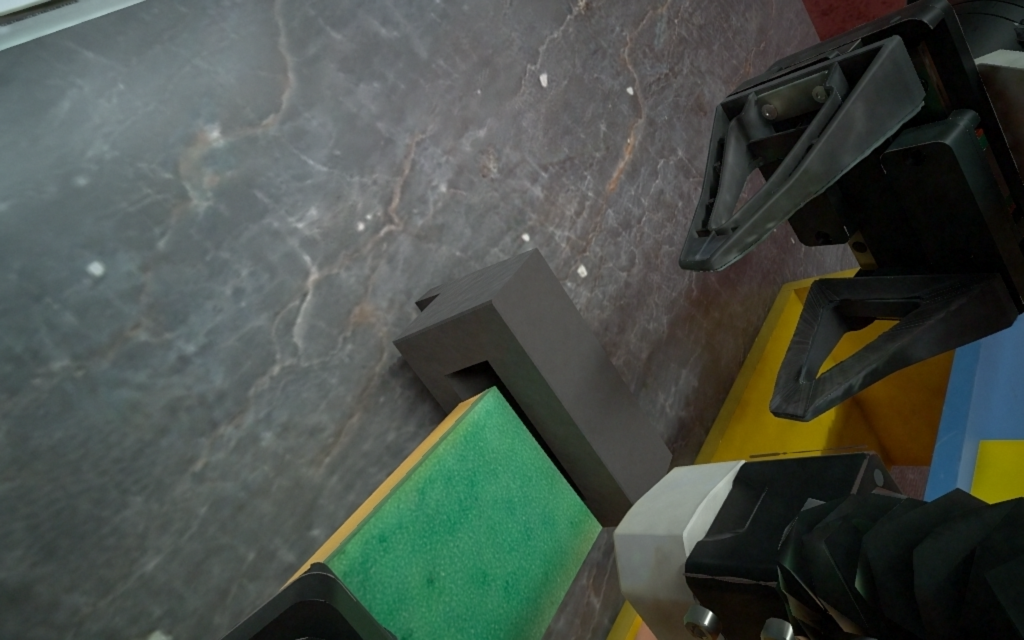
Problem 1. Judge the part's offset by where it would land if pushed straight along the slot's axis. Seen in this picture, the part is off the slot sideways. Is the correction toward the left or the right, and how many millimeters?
Toward the left, 9.7 mm
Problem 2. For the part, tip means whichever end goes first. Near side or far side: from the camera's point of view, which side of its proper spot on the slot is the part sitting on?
Far side
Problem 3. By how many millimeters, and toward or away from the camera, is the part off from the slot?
2.4 mm away from the camera.
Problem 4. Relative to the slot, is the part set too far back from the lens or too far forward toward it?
Too far back from the lens, 2.4 mm.
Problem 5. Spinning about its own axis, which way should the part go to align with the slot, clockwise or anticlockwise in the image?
It should go clockwise.
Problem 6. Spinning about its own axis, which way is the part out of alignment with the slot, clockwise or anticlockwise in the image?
It's out anticlockwise.
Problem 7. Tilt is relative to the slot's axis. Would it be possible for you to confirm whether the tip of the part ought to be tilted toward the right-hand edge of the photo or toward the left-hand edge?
It ought to be tilted toward the left-hand edge.
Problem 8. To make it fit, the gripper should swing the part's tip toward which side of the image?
Left
